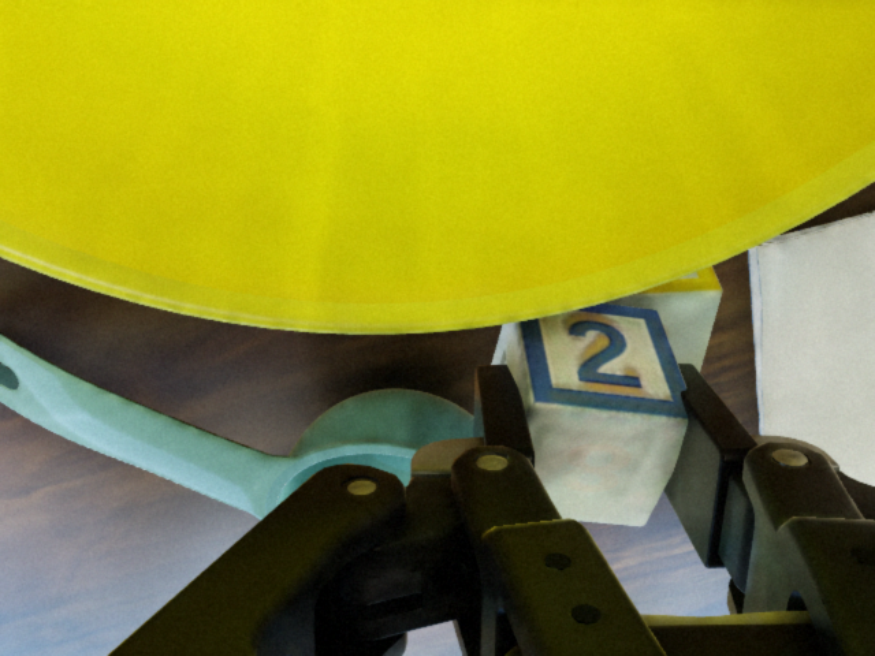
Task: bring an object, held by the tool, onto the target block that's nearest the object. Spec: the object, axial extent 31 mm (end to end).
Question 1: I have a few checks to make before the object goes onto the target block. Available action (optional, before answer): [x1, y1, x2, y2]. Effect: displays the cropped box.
[330, 90, 870, 630]
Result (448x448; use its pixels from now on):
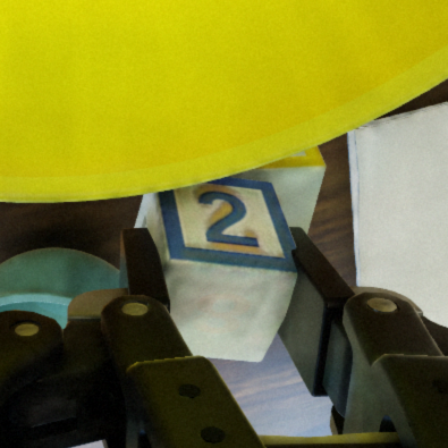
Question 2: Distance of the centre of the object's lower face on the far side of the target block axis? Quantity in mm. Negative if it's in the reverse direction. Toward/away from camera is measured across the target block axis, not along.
-5.5
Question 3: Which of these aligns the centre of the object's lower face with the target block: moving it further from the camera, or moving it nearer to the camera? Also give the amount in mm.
Further, 5.5 mm
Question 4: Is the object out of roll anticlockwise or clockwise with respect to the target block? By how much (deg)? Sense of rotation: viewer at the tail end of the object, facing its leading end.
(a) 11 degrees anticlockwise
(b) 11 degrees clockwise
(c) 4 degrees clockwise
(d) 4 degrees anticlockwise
b
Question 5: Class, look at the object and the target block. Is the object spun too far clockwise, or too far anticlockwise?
clockwise
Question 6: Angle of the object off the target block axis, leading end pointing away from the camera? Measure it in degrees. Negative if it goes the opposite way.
3
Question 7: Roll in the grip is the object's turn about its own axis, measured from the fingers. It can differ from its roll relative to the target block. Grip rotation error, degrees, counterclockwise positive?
-9°
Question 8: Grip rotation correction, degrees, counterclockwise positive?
+9°
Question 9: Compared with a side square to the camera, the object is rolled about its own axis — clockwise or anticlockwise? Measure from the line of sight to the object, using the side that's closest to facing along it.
Clockwise
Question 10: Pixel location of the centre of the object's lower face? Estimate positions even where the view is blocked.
(196, 219)
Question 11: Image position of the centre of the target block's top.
(257, 213)
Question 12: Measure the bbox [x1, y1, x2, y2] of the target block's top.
[193, 165, 328, 256]
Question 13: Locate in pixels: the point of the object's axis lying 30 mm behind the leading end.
(216, 313)
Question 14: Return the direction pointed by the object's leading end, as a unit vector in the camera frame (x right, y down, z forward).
[-0.03, -0.65, 0.76]
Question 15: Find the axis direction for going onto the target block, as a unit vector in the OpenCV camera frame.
[-0.05, -0.68, 0.73]
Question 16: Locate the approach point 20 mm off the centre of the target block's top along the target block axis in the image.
(275, 274)
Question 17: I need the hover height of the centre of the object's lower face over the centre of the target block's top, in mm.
2.4 mm
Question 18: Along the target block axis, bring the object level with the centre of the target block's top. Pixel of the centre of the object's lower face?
(194, 213)
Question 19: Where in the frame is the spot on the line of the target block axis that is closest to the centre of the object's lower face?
(259, 220)
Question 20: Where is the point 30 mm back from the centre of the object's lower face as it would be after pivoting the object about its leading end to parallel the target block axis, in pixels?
(217, 318)
